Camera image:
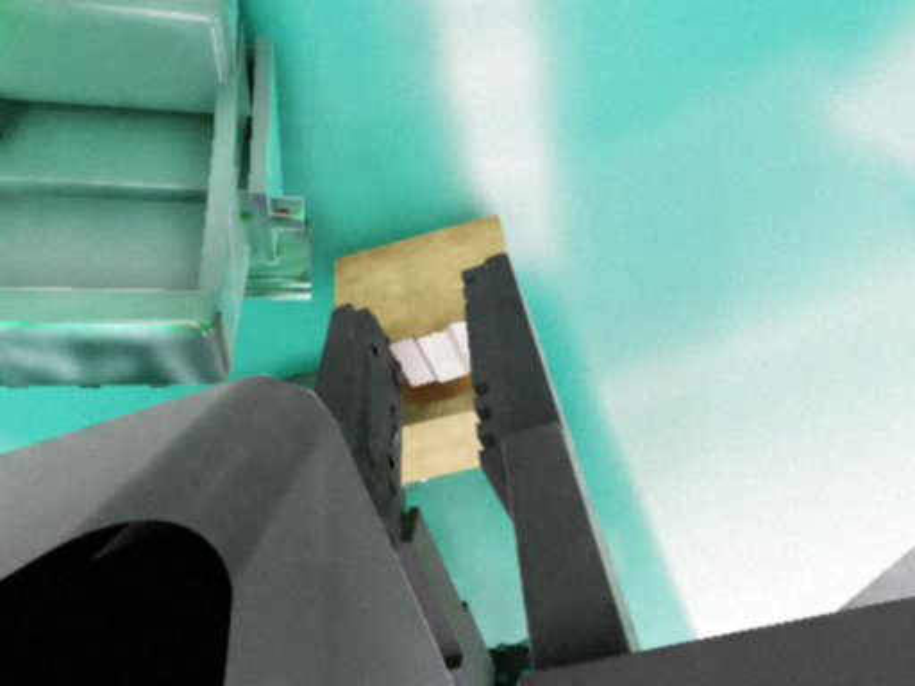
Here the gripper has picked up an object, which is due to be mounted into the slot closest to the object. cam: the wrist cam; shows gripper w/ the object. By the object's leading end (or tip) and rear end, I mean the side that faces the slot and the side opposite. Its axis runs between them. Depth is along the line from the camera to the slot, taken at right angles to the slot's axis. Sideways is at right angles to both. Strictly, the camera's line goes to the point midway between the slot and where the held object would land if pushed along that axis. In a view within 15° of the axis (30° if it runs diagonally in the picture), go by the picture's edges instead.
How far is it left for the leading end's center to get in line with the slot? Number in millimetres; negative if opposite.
3.6

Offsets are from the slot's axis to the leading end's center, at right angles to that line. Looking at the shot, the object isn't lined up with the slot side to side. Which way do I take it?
Left

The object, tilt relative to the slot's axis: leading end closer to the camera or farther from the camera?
Closer

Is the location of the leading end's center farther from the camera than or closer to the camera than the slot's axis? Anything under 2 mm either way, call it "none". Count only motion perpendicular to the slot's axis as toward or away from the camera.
Closer

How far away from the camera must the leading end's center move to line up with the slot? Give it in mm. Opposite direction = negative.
8.7

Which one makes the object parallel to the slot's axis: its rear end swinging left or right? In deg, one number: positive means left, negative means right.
-1
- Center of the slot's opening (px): [439, 380]
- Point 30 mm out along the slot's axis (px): [386, 281]
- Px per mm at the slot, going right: 5.2
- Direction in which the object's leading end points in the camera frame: [0.34, 0.70, 0.63]
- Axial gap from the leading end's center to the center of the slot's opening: 12.5 mm
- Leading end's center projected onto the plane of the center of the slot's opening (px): [474, 406]
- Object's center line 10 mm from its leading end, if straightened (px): [441, 337]
